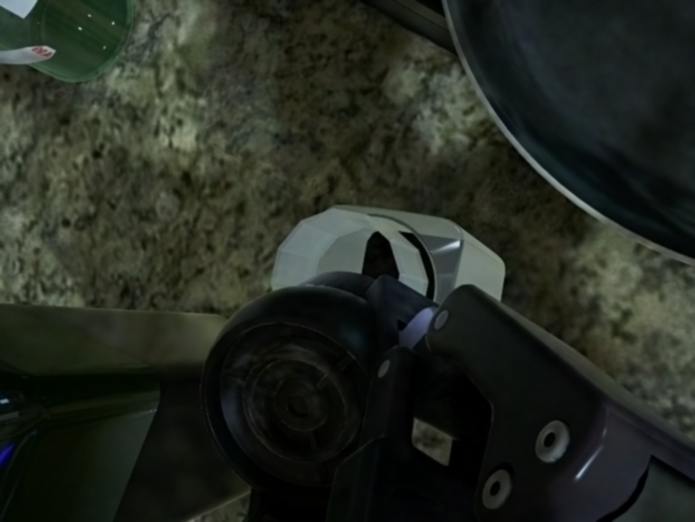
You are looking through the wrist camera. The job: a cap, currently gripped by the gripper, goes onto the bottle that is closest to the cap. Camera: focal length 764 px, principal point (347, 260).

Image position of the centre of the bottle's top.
(336, 278)
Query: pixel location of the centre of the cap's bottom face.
(348, 353)
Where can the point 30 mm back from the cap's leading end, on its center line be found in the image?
(306, 398)
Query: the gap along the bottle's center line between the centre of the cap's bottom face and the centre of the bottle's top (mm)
10.2 mm
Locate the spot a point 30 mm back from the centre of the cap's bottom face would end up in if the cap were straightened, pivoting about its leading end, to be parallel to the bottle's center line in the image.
(308, 356)
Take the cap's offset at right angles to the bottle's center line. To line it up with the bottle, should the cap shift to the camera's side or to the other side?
the other side
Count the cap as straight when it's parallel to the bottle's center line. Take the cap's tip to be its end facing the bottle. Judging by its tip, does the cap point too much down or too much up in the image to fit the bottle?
up
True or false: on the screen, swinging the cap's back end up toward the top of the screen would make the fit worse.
False
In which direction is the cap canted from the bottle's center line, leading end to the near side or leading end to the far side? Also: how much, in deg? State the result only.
near side, 1 degree
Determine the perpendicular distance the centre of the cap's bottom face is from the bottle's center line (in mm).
22.8 mm
